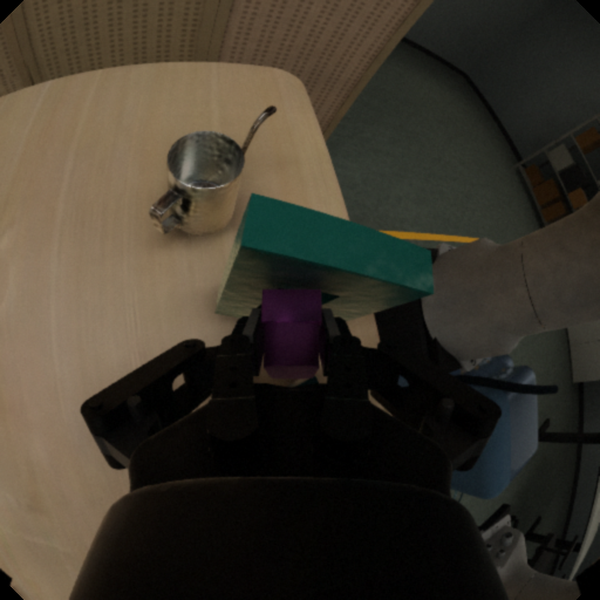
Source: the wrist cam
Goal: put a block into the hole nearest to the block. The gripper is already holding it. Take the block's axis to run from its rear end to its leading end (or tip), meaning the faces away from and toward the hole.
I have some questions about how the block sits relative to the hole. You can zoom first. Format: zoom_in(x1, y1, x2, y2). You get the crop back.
zoom_in(240, 240, 400, 400)
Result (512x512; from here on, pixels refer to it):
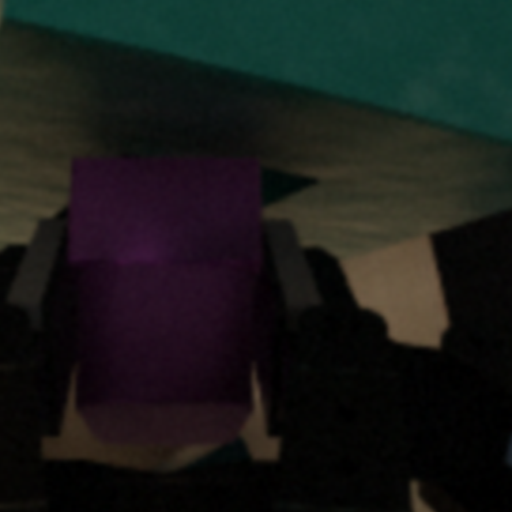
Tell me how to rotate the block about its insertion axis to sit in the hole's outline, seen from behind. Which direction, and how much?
Clockwise, 20 degrees
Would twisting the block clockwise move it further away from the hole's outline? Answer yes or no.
No
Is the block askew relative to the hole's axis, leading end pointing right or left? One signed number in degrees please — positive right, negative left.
-5
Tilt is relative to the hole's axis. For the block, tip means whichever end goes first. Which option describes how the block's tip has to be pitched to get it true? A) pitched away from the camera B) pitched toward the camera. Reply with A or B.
B
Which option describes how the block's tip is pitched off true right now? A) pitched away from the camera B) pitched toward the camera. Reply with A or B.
A
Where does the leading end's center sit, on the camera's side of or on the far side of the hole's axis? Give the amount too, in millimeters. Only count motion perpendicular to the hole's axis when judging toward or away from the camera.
Hard to tell from this view: probably between 23 mm to the camera's side and 9 mm to the camera's side. A closer look or another angle would help.
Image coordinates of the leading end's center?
(165, 224)
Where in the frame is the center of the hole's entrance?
(168, 201)
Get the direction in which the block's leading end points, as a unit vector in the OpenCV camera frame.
[-0.01, -0.93, 0.38]
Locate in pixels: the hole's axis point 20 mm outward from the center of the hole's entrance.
(159, 296)
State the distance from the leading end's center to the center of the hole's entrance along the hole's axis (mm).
8
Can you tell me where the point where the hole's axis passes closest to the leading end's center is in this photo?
(165, 238)
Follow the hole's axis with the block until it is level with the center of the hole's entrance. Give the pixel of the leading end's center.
(169, 186)
